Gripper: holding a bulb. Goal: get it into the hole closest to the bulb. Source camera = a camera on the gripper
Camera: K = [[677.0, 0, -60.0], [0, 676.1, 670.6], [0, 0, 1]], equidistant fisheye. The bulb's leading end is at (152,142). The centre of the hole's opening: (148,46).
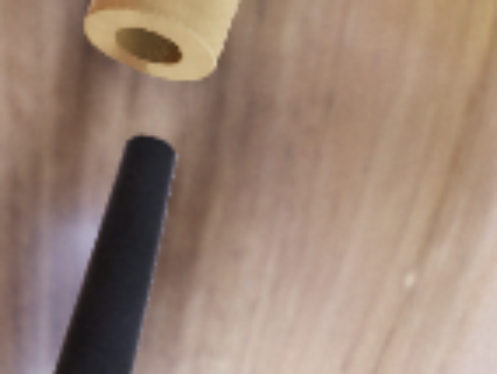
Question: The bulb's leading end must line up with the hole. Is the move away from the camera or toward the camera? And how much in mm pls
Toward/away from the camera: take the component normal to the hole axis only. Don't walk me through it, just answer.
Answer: Away, 4.2 mm
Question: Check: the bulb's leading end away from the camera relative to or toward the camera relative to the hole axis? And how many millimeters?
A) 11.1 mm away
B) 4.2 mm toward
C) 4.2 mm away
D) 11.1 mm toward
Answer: B
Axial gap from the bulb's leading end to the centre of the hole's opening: 16.5 mm
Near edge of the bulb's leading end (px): (156,135)
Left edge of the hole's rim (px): (114,34)
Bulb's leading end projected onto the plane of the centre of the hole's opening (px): (189,47)
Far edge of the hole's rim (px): (144,60)
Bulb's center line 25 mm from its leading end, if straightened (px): (88,311)
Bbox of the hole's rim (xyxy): [114, 26, 182, 64]
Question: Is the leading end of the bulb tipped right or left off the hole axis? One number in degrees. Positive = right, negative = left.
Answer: -6.2
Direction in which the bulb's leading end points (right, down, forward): [0.21, -0.86, -0.47]
